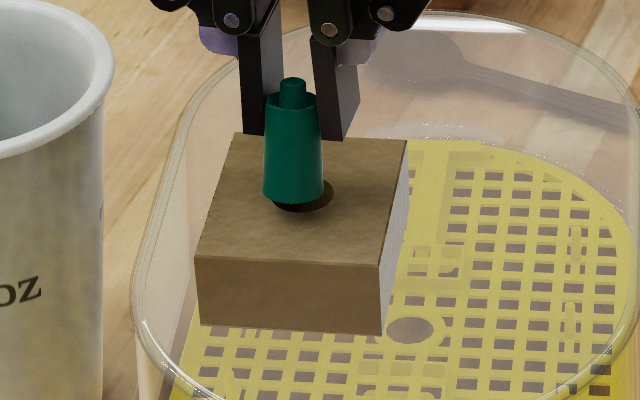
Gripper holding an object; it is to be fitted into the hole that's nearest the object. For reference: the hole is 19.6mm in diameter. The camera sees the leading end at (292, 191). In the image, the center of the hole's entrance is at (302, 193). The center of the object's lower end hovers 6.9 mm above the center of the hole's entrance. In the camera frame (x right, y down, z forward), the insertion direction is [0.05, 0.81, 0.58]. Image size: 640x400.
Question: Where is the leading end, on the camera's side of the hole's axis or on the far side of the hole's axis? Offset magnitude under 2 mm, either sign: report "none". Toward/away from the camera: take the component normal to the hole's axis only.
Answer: camera's side
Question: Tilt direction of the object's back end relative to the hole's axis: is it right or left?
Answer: right
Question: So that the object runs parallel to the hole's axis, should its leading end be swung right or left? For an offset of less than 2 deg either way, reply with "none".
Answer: right
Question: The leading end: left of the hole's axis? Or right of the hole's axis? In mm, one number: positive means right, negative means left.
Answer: -2.8
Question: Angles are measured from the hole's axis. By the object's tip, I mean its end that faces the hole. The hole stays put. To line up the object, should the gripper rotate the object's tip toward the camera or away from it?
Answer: Rotate the tip 11° away from the camera.
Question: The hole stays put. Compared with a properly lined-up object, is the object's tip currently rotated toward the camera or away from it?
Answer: The tip is rotated 11° toward the camera.
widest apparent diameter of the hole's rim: 63 px
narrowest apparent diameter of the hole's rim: 37 px
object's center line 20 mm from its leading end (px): (293, 130)
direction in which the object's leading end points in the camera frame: [-0.01, 0.91, 0.42]
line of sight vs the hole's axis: 54 deg
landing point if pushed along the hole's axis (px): (294, 209)
